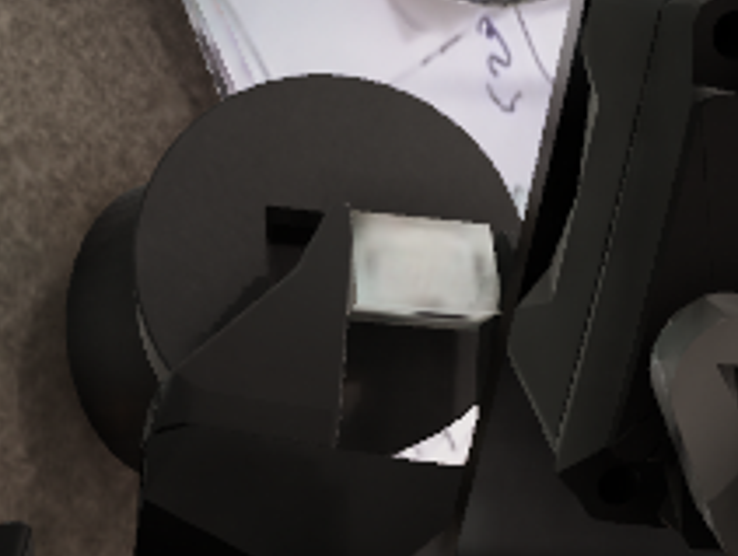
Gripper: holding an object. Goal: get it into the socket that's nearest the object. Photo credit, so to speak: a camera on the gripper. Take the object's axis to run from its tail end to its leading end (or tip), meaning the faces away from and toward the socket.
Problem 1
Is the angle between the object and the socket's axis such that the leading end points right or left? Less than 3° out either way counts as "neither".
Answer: neither
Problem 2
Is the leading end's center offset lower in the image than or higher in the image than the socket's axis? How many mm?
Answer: Lower, 6.5 mm
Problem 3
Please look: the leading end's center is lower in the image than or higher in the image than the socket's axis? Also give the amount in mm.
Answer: Lower, 6.5 mm
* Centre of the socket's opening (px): (336, 256)
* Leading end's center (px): (407, 283)
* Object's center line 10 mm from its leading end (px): (418, 271)
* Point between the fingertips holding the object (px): (417, 244)
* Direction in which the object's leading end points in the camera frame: [-0.20, 0.37, 0.91]
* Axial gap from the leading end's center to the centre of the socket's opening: 7.3 mm
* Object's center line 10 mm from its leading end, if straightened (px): (419, 269)
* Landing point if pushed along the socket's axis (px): (399, 293)
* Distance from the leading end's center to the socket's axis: 13.9 mm
